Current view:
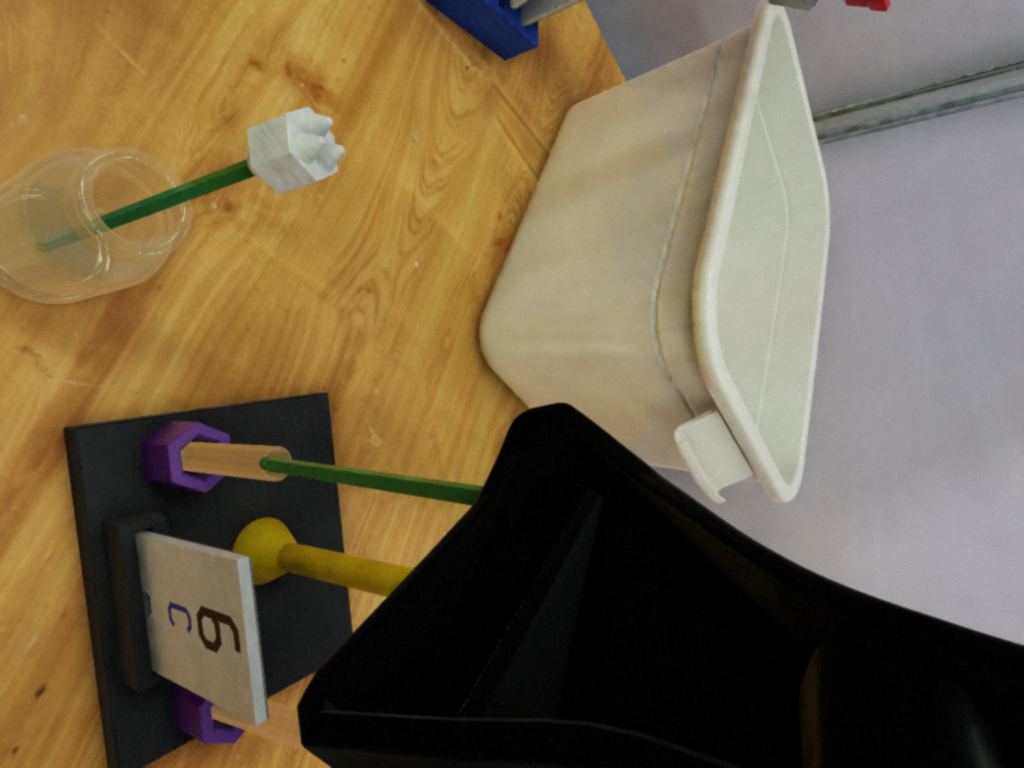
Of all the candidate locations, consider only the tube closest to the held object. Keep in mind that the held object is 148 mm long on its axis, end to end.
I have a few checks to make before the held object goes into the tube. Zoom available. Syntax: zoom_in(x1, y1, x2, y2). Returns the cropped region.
zoom_in(160, 360, 320, 520)
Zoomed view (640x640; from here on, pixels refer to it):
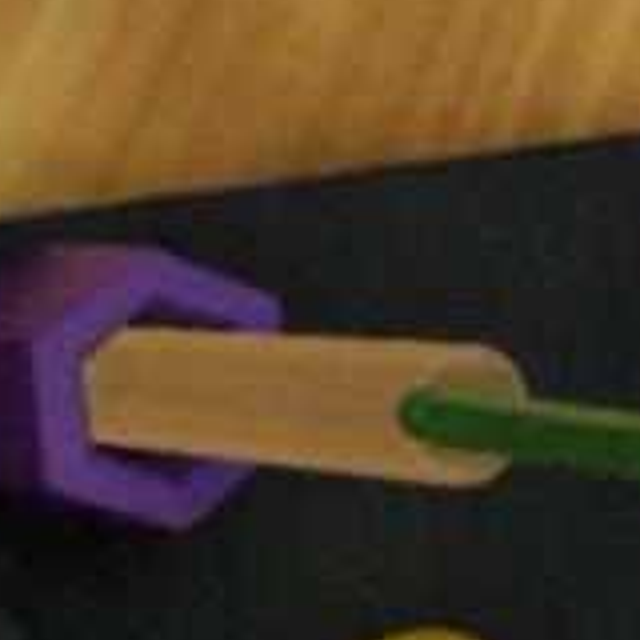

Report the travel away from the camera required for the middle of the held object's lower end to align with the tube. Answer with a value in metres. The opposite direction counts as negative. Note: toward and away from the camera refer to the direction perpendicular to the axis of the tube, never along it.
0.0100

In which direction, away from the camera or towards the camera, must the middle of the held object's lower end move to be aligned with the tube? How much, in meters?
away, 0.0100 m

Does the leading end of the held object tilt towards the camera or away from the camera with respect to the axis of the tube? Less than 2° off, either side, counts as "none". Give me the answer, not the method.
away

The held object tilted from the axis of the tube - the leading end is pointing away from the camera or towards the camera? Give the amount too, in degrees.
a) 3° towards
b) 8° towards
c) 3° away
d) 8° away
c

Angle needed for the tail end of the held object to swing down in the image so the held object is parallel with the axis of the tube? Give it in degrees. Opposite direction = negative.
-2

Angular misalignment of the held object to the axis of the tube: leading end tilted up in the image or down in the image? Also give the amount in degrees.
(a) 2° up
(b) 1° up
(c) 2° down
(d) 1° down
a

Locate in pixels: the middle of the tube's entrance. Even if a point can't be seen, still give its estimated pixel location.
x=468, y=415

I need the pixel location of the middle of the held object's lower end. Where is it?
x=412, y=411

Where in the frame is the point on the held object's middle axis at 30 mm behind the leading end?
x=608, y=441

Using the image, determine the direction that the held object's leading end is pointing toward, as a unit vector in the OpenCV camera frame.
[-0.76, 0.00, 0.65]

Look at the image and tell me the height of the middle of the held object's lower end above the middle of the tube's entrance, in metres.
0.0070 m

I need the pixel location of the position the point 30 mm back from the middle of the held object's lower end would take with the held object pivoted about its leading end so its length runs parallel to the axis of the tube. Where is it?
x=628, y=430

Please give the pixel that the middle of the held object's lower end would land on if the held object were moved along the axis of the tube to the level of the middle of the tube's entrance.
x=366, y=407
